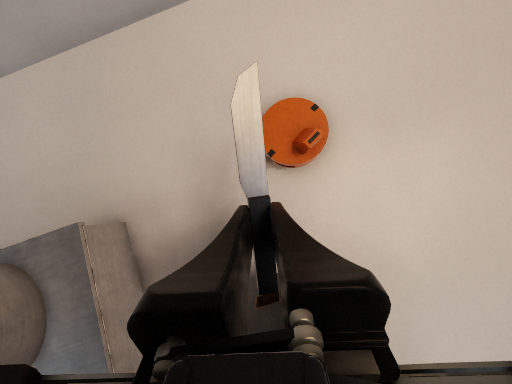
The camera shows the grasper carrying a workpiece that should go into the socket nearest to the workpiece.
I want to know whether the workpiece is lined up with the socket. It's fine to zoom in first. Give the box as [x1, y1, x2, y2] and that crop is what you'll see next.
[210, 210, 320, 320]
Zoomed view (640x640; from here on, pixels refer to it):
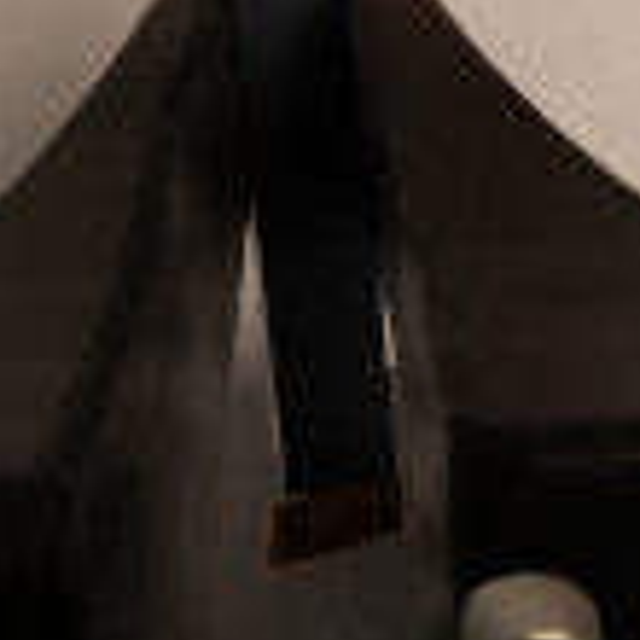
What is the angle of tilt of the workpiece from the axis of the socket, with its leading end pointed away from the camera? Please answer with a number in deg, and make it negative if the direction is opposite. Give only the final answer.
10
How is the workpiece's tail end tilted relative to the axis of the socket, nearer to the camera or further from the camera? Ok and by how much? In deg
10 degrees nearer
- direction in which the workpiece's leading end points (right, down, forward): [0.10, 0.96, 0.27]
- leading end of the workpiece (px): (335, 465)
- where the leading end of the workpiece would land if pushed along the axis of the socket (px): (354, 514)
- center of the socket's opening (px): (336, 518)
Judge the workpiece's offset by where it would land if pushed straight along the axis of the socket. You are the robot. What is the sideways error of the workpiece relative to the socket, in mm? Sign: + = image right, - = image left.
+2 mm
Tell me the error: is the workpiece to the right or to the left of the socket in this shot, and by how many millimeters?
To the right, 2 millimeters
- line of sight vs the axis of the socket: 56 degrees
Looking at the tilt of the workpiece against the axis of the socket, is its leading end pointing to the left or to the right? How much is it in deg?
13 degrees left
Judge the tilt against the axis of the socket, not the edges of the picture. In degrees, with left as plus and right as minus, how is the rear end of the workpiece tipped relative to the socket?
-13°
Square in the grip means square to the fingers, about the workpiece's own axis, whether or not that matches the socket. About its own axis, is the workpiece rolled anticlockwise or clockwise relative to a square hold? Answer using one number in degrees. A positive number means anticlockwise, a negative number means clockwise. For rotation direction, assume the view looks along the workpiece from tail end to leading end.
11
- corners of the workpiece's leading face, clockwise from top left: (275, 453), (381, 432), (397, 477), (286, 500)
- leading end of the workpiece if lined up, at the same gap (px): (316, 469)
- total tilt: 16 degrees
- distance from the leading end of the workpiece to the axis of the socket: 2 mm
